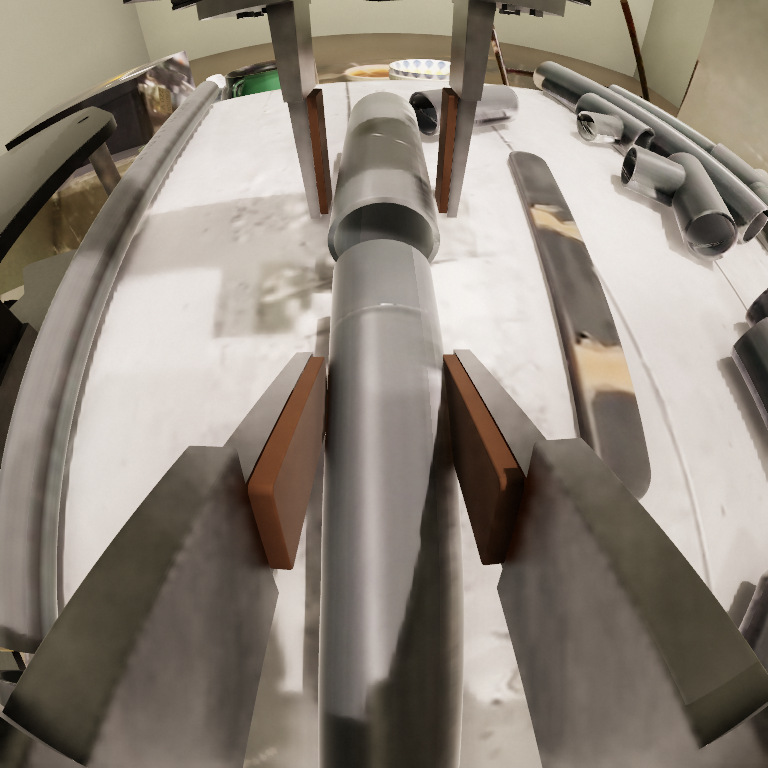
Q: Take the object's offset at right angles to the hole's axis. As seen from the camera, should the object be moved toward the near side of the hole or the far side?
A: near
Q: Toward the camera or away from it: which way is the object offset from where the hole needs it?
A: Away
